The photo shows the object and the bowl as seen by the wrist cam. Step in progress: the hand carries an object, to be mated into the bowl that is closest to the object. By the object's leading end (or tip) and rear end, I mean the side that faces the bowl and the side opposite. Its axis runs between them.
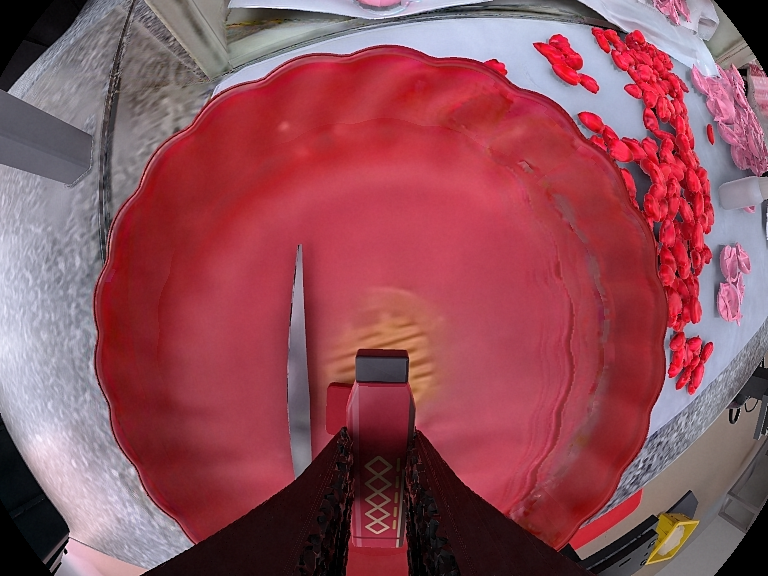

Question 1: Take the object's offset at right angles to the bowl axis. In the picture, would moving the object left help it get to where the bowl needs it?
No
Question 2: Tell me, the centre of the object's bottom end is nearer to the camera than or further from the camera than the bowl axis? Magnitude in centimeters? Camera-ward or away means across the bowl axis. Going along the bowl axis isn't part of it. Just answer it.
Further, 1.6 cm
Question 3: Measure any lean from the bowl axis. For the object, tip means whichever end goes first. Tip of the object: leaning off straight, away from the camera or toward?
Toward
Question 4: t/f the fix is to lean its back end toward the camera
true
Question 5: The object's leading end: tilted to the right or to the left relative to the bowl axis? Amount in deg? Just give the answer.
Right, 1°
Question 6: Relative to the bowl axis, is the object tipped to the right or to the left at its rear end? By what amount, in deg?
Left, 1°
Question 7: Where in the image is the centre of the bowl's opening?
[384, 411]
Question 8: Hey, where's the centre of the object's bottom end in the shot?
[380, 460]
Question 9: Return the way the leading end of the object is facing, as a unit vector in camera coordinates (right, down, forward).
[0.00, -0.10, 1.00]
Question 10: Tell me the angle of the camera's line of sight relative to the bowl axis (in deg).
25°
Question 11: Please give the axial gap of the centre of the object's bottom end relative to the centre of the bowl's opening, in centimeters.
0.5 cm
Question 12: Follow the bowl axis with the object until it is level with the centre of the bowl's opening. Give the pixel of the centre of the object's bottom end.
[379, 452]
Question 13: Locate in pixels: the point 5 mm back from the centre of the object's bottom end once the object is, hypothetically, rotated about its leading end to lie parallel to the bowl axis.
[380, 469]
